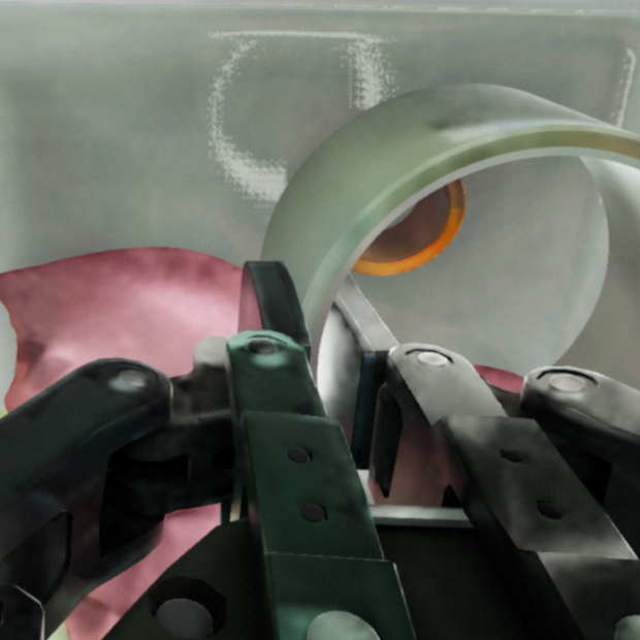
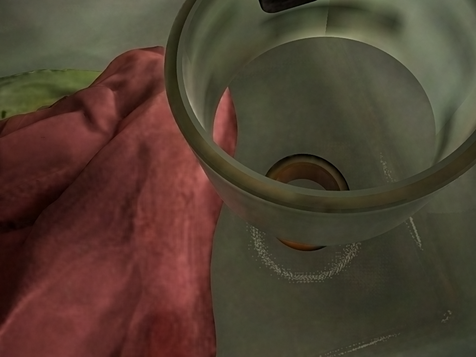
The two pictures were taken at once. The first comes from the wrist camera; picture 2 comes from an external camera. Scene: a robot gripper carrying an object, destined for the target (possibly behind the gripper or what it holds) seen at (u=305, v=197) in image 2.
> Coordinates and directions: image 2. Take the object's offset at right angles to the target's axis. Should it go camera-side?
Yes.
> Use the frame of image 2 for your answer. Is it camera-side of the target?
No.
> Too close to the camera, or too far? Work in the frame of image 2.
Too far.
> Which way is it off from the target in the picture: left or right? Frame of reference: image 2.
Right
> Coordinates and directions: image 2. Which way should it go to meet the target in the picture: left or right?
Left
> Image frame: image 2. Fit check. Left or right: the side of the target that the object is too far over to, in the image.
Right
